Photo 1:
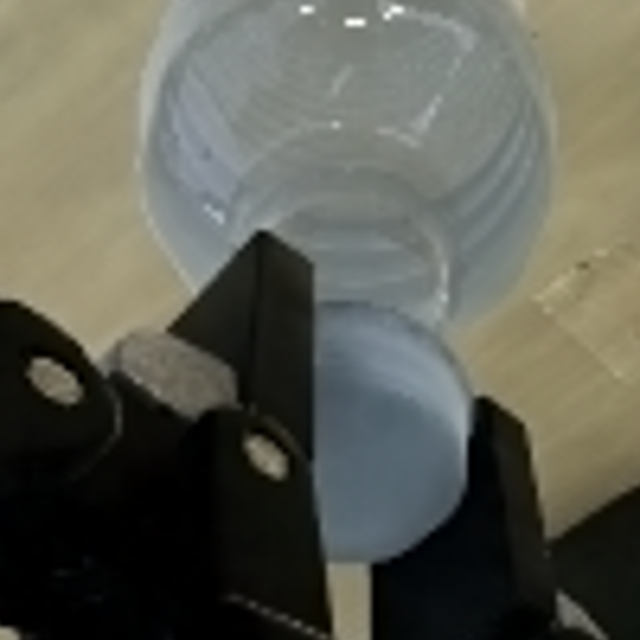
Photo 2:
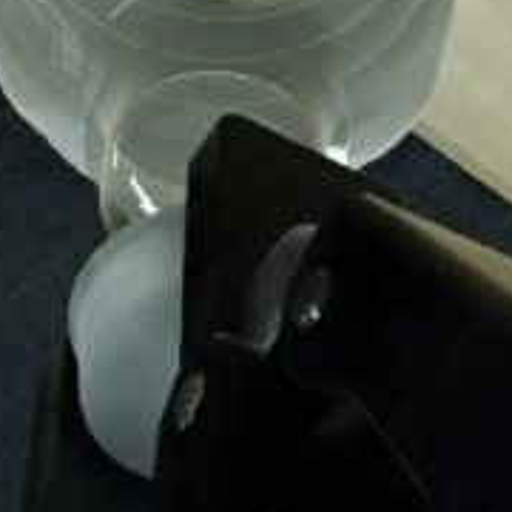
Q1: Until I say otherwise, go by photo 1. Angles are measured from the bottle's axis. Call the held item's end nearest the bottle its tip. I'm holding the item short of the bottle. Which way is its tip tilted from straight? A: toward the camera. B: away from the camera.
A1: A
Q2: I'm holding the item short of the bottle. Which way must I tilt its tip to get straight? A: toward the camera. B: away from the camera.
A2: B
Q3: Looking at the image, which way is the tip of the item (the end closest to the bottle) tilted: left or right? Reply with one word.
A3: right
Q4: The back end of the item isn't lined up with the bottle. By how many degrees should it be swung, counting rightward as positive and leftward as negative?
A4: +2°
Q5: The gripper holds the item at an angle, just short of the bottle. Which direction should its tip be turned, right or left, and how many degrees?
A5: Left, 2 degrees
